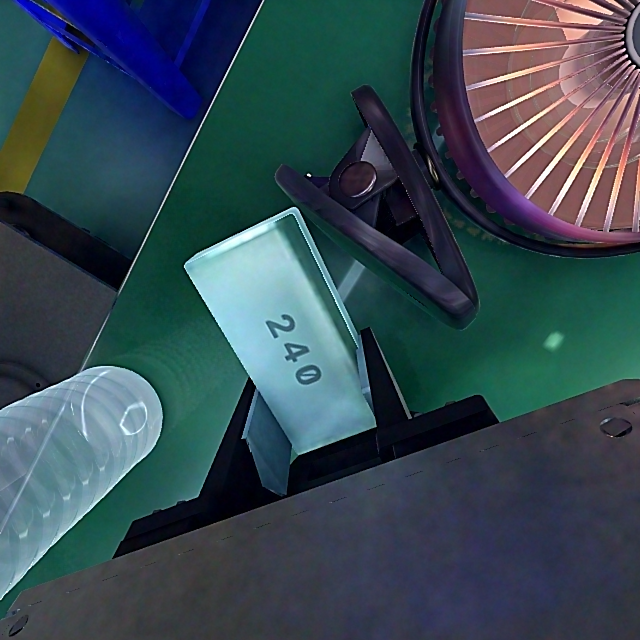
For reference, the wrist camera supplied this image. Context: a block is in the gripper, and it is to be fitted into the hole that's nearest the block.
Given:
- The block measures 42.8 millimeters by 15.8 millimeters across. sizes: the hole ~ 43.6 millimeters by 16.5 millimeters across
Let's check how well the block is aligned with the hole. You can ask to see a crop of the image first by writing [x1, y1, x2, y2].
[180, 200, 520, 540]
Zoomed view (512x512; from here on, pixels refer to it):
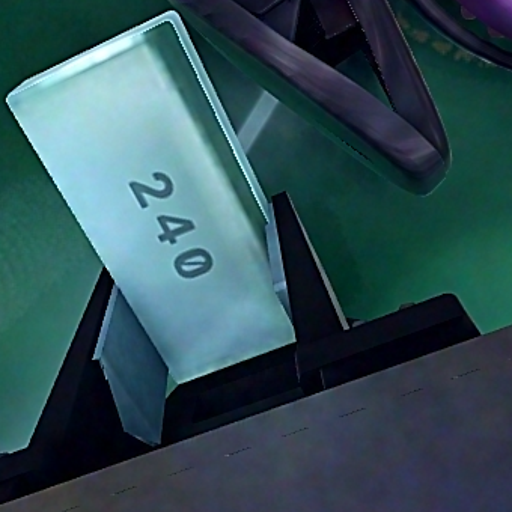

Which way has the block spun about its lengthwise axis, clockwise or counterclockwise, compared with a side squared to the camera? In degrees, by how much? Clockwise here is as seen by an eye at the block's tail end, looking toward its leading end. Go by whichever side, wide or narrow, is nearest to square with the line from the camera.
clockwise, 15.1°

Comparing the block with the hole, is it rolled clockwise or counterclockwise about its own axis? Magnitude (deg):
clockwise, 1.0°

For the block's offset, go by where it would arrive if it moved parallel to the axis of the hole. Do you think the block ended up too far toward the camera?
No

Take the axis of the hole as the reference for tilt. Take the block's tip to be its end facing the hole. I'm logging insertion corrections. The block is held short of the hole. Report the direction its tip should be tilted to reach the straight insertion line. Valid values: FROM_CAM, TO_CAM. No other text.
TO_CAM

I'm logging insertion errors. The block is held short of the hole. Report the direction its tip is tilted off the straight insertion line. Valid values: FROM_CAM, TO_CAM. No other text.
FROM_CAM

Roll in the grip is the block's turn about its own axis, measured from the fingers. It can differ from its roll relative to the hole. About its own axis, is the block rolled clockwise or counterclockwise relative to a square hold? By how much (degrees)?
counterclockwise, 0.5°

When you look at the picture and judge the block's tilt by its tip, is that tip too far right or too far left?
The tip is too far right.

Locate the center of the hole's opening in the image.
[266, 383]

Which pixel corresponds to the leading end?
[247, 344]

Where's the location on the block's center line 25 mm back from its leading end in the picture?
[209, 273]

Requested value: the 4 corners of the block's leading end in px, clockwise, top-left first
[180, 352], [315, 301], [323, 334], [176, 388]

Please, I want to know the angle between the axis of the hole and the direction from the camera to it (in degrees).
64.7°

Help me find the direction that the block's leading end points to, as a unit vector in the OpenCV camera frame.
[0.42, 0.84, 0.34]

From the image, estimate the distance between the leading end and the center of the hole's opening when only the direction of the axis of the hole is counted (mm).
11.4 mm

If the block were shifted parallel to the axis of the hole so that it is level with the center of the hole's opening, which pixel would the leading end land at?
[263, 379]

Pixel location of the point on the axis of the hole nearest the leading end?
[250, 347]

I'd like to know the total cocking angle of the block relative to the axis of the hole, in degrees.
13.0°
